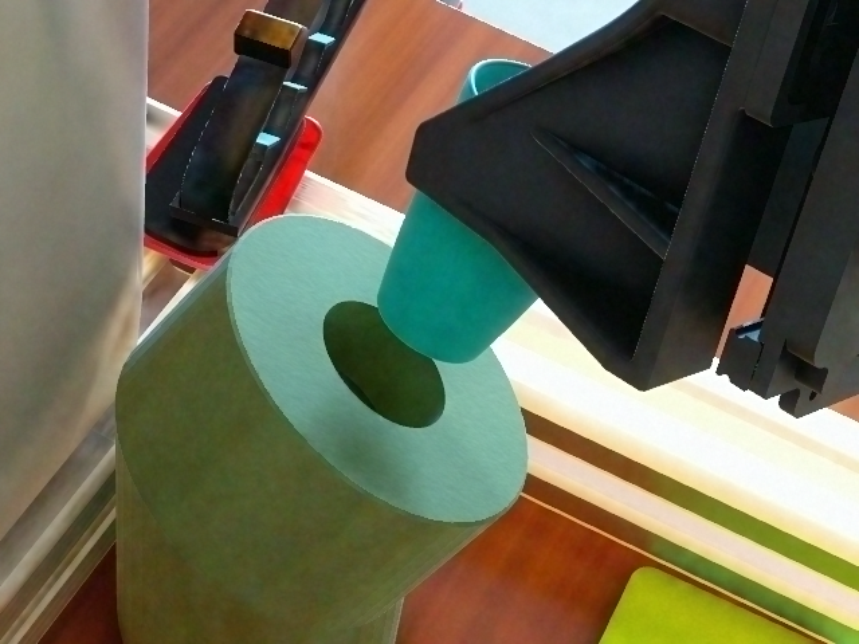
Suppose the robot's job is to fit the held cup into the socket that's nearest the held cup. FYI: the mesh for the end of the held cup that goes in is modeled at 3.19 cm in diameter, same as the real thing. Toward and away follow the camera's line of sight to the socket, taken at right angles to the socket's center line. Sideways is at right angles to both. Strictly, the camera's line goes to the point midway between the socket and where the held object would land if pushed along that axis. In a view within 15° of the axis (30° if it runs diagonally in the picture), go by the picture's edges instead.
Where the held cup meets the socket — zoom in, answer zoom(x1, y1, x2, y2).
zoom(320, 160, 650, 490)
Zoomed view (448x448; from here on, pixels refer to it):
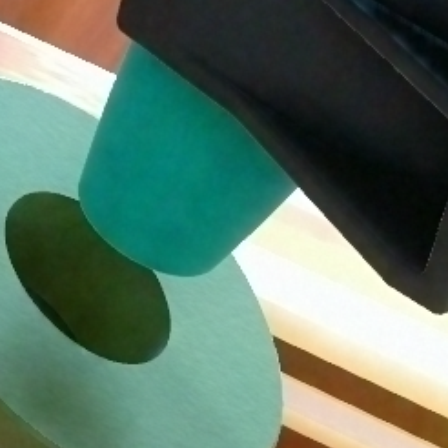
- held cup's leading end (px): (146, 225)
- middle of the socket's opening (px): (89, 276)
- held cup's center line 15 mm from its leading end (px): (193, 152)
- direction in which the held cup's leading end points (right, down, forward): [-0.47, 0.73, 0.49]
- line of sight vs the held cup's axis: 60.6°
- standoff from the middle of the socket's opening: 13.7 mm
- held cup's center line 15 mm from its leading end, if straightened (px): (209, 166)
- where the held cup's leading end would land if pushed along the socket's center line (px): (91, 276)

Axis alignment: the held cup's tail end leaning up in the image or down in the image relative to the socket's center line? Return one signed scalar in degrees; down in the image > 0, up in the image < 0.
-12.3

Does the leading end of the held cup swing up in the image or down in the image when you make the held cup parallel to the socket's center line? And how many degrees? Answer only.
12.3° up

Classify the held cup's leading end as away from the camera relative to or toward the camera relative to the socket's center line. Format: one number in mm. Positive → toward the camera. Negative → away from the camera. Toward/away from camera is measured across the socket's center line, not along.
-0.5
